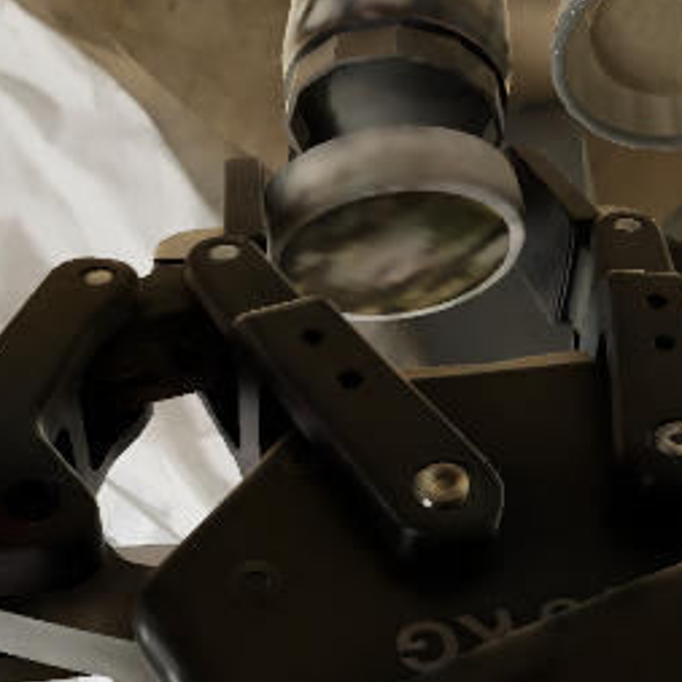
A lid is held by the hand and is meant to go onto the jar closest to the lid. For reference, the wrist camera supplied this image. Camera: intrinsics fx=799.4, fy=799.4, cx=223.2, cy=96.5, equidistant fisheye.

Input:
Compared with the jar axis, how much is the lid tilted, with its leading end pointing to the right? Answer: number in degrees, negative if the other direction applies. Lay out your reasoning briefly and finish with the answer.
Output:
Leading end at [388, 210]
10 mm back along its center line: [394, 252]
If it were straight, that would be at [384, 252]
The difference has a component of 9.5 px to the right
At about 5.03 px/mm, that's 9.5 / 5.03 = 1.9 mm
Its tail end leans asin(1.9 / 10) = 11° that way, so its leading end points to the left
So: -11
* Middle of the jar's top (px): [392, 132]
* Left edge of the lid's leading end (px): [254, 219]
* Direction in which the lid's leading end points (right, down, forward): [0.01, -0.73, 0.68]
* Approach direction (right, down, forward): [0.20, -0.73, 0.65]
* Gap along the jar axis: 19.4 mm
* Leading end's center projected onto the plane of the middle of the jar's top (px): [394, 138]
